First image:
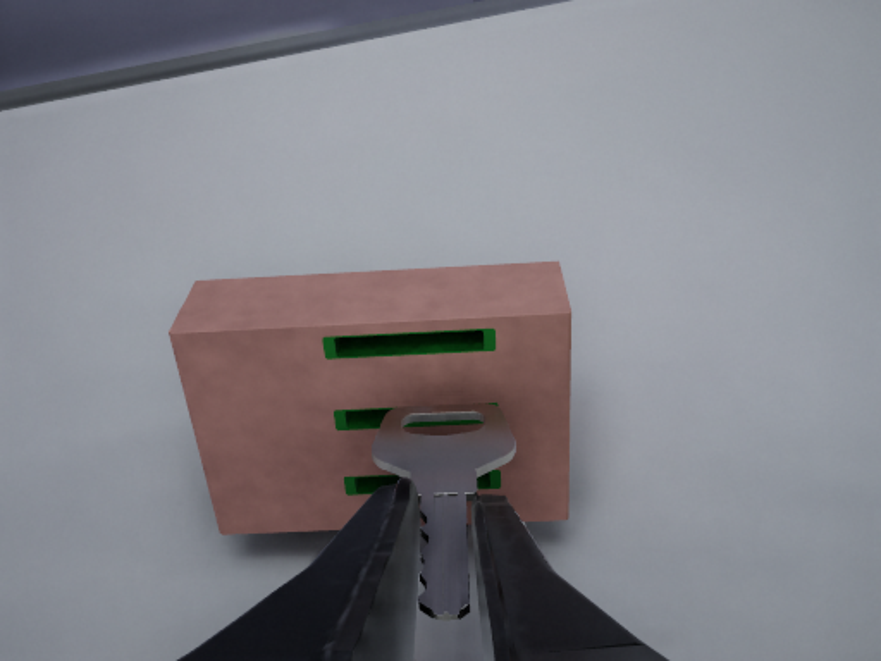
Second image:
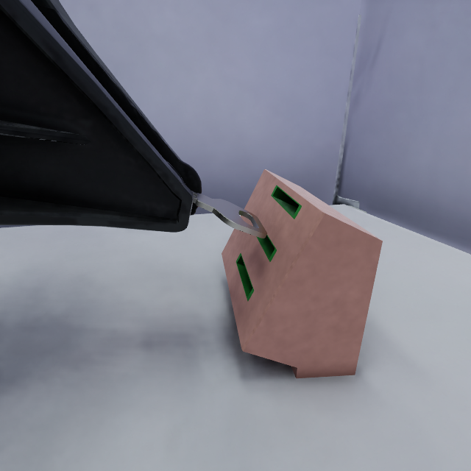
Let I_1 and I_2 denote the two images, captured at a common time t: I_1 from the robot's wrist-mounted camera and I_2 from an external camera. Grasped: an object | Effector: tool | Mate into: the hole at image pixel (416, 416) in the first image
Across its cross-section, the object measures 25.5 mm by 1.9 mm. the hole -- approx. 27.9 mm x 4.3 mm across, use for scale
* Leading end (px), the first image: (443, 408)
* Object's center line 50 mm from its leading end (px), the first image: (443, 616)
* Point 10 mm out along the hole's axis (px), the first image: (414, 448)
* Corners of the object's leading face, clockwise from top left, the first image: (388, 406), (498, 401), (498, 410), (389, 414)
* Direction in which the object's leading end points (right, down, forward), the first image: [0.00, -0.50, 0.86]
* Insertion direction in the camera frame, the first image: [0.01, -0.51, 0.86]
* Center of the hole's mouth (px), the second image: (263, 238)
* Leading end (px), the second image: (261, 227)
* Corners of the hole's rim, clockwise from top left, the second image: (258, 222), (274, 248), (269, 259), (254, 230)
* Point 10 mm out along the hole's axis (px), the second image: (240, 228)
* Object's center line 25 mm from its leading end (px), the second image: (197, 198)
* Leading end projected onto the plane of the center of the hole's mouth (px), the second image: (273, 232)
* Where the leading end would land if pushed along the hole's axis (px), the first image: (443, 393)
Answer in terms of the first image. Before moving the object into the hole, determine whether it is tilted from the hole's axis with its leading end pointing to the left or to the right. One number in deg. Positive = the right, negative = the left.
0
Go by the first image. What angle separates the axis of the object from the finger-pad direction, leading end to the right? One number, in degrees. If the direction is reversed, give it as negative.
0
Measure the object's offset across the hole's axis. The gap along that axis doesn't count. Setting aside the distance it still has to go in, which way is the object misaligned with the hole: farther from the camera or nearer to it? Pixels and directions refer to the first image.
Nearer
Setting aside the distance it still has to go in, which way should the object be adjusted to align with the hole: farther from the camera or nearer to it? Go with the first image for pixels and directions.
Farther
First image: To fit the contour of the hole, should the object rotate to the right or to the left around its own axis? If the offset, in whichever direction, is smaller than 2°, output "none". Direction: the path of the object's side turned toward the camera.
none
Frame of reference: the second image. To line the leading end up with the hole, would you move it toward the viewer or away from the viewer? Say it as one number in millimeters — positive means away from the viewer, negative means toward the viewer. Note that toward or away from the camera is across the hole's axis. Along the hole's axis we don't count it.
7
